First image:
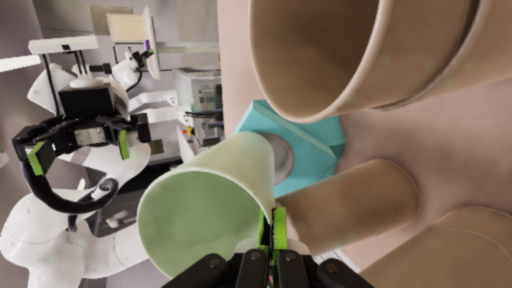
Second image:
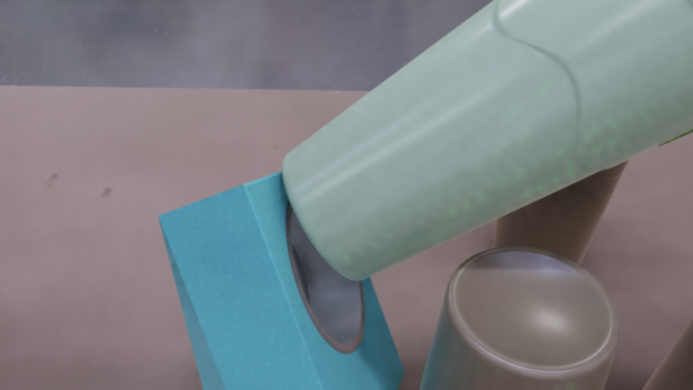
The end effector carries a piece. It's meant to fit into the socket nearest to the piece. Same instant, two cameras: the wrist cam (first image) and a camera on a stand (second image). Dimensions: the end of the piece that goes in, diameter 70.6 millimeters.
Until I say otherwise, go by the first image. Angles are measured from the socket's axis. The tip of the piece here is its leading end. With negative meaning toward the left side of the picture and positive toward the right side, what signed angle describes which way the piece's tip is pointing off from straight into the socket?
+8°
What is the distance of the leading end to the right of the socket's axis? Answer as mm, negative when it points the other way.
-20.7
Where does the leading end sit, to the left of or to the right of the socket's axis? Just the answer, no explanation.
left
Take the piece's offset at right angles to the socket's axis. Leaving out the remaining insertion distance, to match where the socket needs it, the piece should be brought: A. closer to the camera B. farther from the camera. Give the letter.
B
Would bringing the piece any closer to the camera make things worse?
Yes
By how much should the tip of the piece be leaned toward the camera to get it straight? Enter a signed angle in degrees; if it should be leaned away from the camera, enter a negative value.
8°
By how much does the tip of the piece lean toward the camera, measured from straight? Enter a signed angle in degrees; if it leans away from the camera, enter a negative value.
-8°
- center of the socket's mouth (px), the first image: (264, 161)
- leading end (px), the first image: (247, 156)
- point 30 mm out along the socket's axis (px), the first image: (264, 173)
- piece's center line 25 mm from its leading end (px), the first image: (244, 163)
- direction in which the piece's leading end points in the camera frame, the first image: [0.14, -0.25, 0.96]
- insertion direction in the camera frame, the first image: [0.00, -0.39, 0.92]
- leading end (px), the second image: (323, 217)
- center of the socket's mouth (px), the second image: (328, 266)
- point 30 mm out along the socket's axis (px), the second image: (388, 248)
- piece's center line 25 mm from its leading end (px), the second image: (369, 190)
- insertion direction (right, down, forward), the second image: [-0.90, 0.31, 0.30]
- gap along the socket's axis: 7.0 mm
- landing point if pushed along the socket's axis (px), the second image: (310, 221)
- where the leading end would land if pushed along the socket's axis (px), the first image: (247, 154)
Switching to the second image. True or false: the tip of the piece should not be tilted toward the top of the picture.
False
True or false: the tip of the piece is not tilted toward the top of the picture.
True
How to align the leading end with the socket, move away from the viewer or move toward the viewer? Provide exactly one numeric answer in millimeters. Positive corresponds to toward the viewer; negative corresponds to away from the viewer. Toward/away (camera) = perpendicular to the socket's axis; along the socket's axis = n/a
-5.3
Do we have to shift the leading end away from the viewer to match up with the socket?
yes
